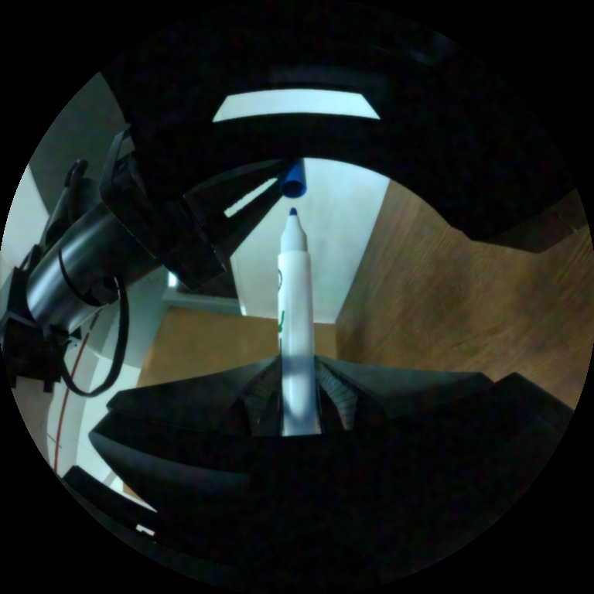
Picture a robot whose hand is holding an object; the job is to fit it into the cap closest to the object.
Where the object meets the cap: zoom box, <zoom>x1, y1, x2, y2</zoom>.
<zoom>250, 150, 350, 250</zoom>
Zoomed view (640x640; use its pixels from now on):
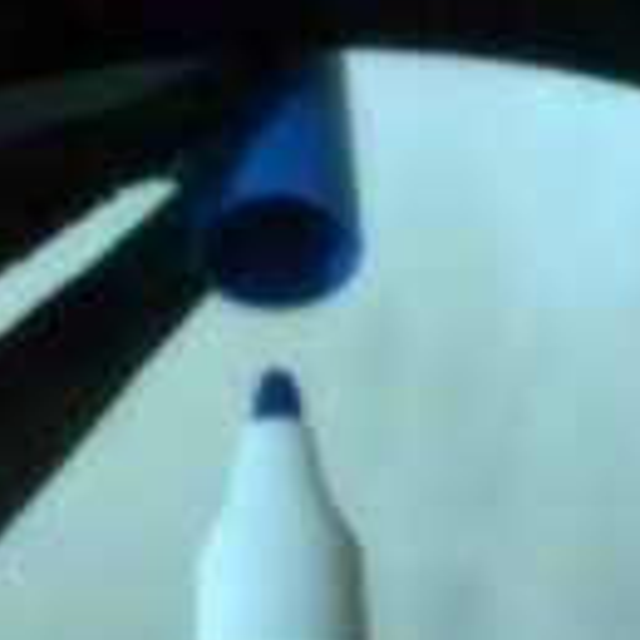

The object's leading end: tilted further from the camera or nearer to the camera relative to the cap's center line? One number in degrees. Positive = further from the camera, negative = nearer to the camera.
-9

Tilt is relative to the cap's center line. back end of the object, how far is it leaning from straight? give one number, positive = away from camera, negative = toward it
+9°

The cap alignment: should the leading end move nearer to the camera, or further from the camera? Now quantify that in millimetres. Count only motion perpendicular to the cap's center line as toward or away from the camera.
Nearer, 0.6 mm

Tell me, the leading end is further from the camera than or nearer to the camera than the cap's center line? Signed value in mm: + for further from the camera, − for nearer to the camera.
0.6

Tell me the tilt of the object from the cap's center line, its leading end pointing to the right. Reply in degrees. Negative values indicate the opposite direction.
-1
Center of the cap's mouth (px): (275, 251)
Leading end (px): (276, 370)
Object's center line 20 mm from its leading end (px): (281, 587)
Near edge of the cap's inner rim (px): (275, 193)
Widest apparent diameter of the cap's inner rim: 152 px
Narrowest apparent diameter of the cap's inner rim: 110 px
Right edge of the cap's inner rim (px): (352, 252)
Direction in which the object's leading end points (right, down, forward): [-0.03, -0.99, 0.16]
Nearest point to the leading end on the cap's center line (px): (275, 366)
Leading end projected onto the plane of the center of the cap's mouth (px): (277, 256)
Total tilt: 10 deg
